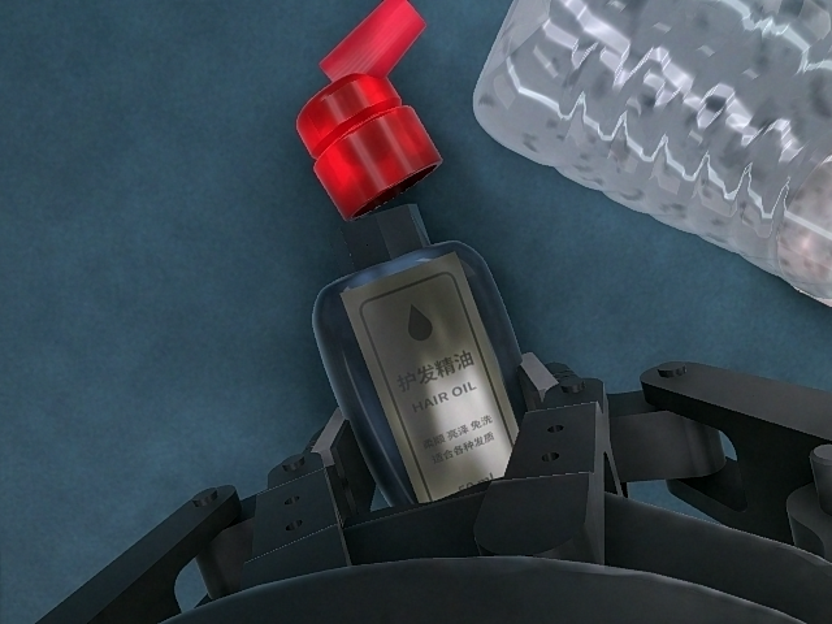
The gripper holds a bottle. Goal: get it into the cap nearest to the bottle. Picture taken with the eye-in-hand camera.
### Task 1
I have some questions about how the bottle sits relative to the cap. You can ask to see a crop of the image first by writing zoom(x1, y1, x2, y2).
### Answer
zoom(200, 80, 680, 560)
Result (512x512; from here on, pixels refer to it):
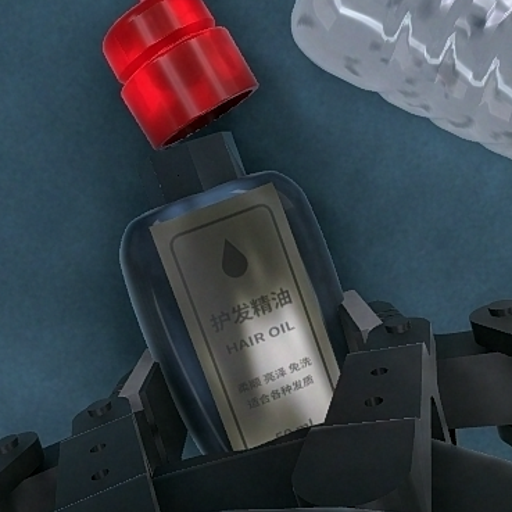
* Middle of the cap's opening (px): (207, 118)
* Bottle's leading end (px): (183, 147)
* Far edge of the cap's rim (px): (208, 123)
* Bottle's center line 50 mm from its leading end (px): (248, 325)
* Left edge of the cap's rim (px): (161, 147)
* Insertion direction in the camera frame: [-0.52, -0.85, -0.12]
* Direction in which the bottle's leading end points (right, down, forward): [-0.34, -0.93, -0.11]
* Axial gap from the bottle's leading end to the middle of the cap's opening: 3.2 mm
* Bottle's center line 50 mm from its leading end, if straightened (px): (281, 308)
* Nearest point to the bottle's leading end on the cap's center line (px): (213, 129)
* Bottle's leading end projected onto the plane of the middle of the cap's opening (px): (177, 137)
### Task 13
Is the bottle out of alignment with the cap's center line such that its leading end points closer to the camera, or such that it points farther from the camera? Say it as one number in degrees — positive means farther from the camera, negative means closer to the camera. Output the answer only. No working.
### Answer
+1
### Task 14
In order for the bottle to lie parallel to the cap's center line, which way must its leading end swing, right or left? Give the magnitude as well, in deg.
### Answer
Left, 11 degrees
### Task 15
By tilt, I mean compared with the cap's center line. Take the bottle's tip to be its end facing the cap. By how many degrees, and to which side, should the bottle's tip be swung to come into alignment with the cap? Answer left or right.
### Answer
11 degrees, left
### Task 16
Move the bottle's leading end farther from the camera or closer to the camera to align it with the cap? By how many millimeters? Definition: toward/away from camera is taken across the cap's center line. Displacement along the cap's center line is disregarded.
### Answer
Hard to tell from this view: somewhere between 8.0 mm closer and 7.0 mm farther. A closer look or another angle would help.
